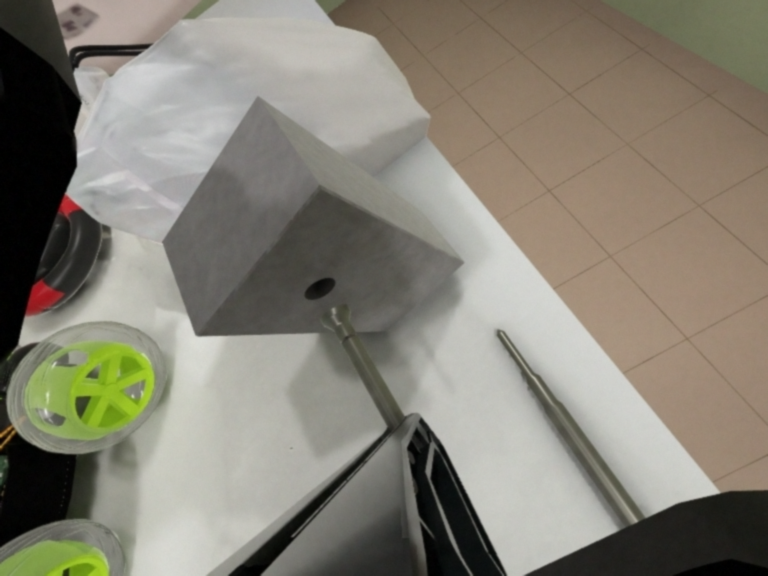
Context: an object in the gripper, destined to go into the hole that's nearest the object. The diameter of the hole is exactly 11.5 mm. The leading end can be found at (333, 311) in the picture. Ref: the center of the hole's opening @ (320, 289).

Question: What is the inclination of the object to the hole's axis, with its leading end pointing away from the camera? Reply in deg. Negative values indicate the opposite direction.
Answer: -7
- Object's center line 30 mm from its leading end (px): (380, 393)
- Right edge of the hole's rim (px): (335, 280)
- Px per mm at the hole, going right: 3.0
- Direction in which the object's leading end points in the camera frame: [-0.52, -0.81, 0.28]
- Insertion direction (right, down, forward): [-0.52, -0.76, 0.40]
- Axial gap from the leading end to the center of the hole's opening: 9.7 mm
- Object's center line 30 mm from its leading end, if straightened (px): (380, 391)
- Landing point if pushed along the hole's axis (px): (320, 289)
